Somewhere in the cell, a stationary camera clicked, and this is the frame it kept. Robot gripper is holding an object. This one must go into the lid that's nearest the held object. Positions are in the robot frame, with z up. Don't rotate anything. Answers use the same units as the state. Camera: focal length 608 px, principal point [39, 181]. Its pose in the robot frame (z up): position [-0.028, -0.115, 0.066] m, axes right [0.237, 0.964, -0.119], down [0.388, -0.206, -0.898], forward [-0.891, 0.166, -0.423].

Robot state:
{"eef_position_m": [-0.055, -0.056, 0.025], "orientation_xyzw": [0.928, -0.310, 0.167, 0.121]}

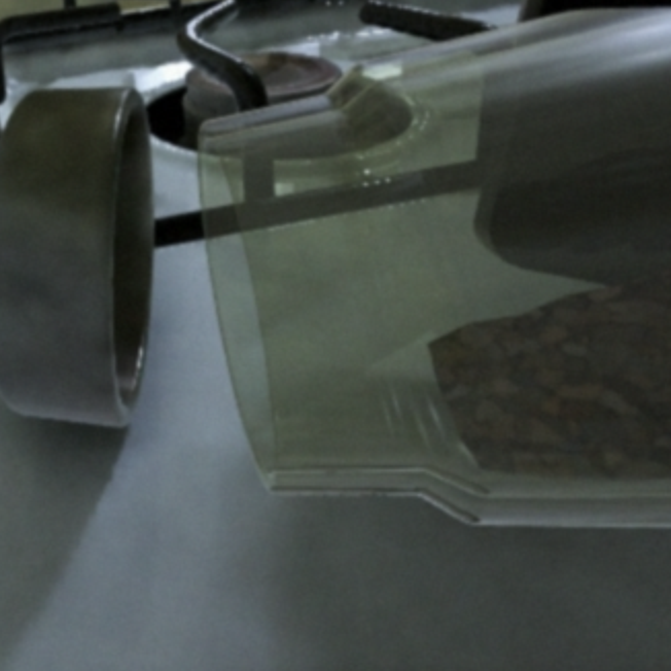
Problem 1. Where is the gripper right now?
[-0.055, -0.056, 0.025]
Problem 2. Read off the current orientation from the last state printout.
[0.928, -0.310, 0.167, 0.121]
